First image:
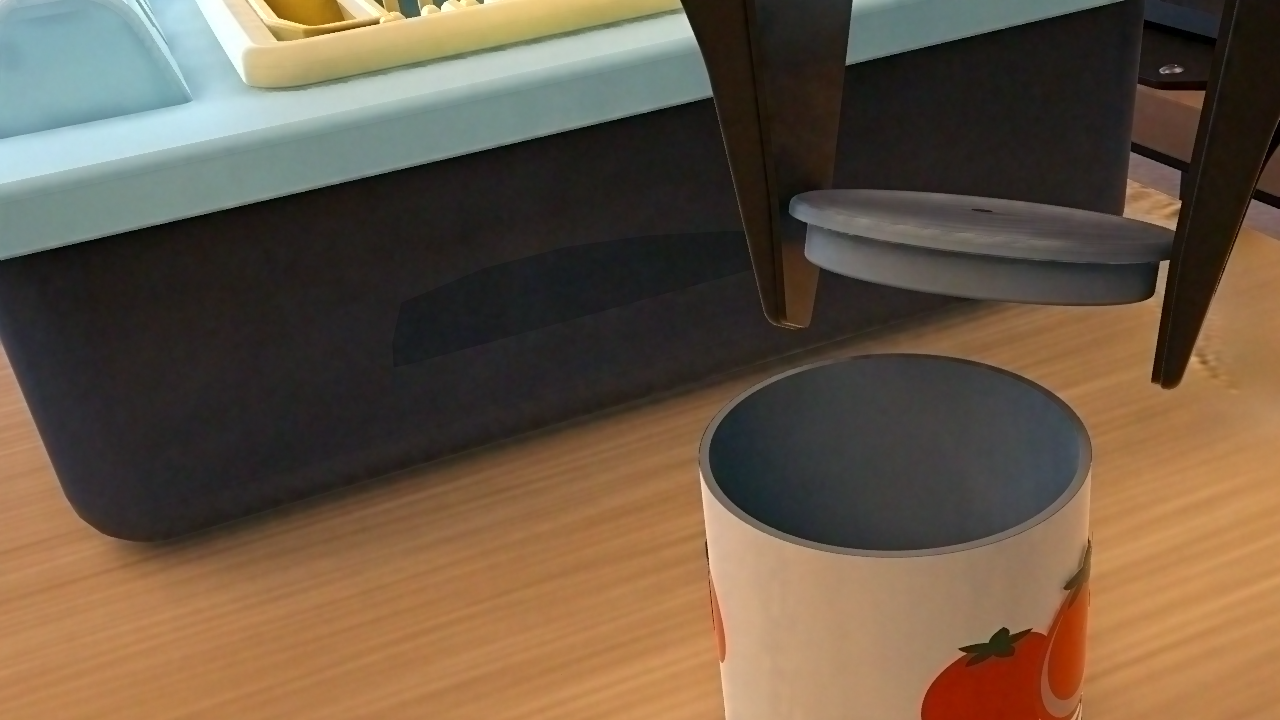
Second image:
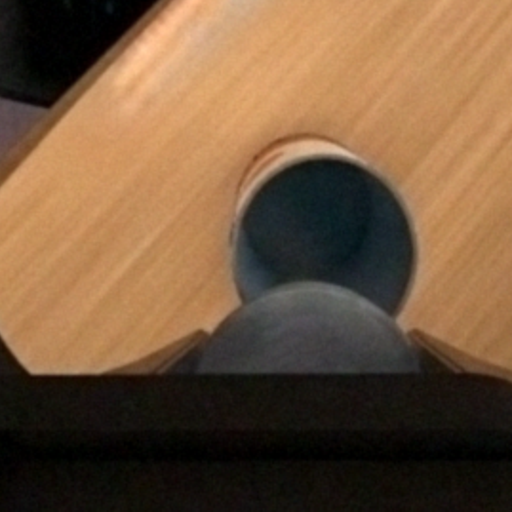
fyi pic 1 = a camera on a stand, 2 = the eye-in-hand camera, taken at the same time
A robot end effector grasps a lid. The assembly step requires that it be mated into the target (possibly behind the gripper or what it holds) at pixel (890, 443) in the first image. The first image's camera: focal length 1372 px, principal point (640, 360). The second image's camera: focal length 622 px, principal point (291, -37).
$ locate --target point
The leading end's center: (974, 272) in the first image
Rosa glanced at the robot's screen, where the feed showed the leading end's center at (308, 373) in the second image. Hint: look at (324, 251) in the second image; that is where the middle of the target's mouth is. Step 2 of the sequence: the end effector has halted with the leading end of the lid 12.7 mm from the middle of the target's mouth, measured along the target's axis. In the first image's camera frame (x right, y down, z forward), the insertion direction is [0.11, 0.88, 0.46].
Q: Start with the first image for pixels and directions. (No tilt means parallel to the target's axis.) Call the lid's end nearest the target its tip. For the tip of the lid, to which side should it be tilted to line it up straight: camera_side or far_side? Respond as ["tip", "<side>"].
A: ["tip", "far_side"]
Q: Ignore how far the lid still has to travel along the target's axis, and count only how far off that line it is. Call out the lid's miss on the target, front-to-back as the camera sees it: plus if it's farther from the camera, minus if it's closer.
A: +18.7 mm
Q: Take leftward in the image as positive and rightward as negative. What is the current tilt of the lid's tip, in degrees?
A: 7.7°
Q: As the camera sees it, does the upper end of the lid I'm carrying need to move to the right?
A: No
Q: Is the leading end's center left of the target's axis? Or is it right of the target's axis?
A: right
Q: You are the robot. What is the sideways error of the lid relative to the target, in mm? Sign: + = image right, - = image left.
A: +10.0 mm
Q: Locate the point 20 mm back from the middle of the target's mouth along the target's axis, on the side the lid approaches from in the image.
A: (885, 285)
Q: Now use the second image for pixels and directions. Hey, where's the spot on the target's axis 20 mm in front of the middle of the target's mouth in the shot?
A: (335, 276)
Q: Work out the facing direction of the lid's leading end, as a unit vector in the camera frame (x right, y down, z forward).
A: [0.01, -0.11, 0.99]
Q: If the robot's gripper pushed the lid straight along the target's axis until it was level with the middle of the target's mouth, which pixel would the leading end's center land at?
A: (303, 348)
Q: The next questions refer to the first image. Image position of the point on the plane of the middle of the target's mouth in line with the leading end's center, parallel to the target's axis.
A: (974, 364)
